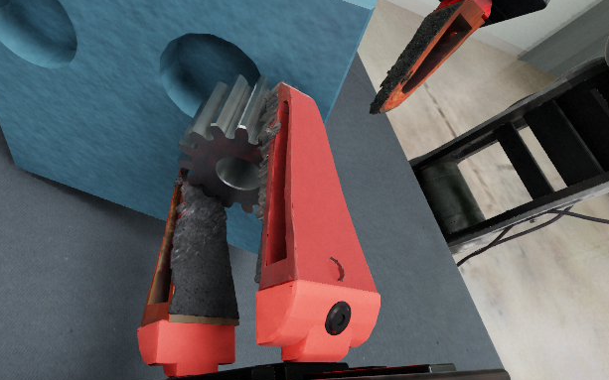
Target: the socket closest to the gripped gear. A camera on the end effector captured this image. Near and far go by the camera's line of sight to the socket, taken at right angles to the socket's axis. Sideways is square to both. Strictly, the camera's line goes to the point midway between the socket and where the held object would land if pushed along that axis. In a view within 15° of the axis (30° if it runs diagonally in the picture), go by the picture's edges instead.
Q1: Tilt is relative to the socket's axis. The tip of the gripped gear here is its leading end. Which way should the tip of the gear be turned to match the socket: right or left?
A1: Right
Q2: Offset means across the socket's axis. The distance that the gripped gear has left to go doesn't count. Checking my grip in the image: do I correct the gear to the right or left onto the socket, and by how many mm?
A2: Left, 22.1 mm
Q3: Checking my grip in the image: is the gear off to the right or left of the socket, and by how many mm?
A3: Right, 22.1 mm
